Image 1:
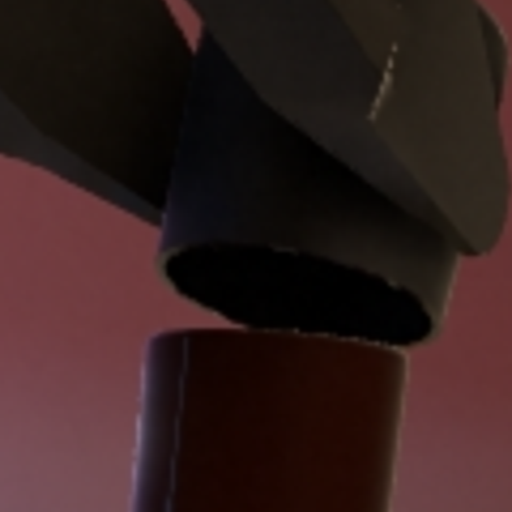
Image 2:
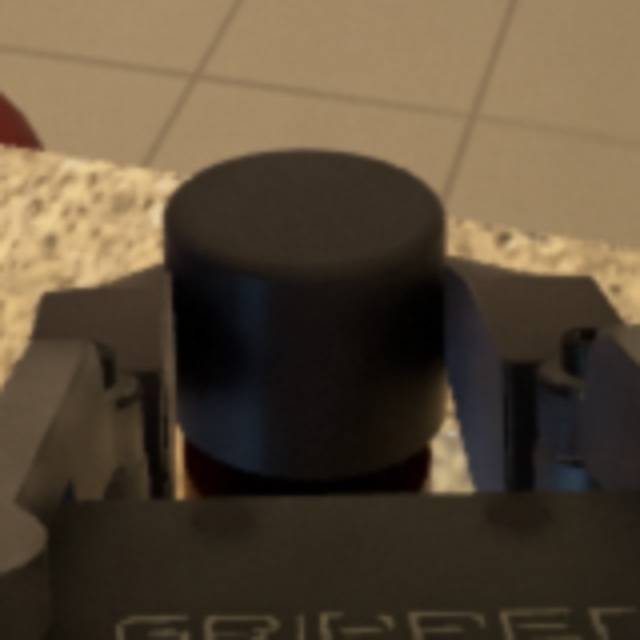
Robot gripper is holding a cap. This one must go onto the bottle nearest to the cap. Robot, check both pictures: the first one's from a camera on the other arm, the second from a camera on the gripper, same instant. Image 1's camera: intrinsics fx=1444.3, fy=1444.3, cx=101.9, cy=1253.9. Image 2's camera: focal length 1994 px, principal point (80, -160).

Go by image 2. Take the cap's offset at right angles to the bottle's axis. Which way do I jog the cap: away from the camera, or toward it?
toward

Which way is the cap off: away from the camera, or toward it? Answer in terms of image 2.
away

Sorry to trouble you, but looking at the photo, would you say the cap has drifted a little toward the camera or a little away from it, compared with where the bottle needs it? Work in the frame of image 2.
away

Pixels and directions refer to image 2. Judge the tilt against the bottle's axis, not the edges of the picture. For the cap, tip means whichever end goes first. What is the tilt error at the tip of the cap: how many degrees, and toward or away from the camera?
11° toward the camera
